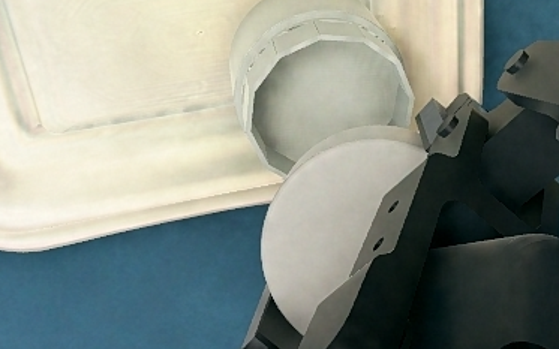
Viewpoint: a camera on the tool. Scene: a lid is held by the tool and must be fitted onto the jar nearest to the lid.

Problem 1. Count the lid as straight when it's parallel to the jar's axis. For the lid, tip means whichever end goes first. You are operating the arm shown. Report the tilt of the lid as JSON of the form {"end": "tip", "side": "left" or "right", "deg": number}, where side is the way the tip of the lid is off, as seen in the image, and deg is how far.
{"end": "tip", "side": "right", "deg": 10}
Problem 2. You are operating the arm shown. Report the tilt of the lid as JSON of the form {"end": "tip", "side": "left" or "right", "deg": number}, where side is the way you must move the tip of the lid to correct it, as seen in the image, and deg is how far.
{"end": "tip", "side": "left", "deg": 10}
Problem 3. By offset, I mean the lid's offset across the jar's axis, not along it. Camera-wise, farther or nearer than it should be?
Farther
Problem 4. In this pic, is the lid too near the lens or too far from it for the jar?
Too far
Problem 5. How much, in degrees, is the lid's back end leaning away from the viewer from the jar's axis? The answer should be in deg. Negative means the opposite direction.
-20
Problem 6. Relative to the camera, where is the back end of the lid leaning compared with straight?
Toward the camera
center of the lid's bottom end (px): (379, 229)
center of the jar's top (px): (331, 115)
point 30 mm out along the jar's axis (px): (354, 170)
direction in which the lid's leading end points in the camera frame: [0.06, -0.13, 0.99]
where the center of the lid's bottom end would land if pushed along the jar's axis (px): (355, 170)
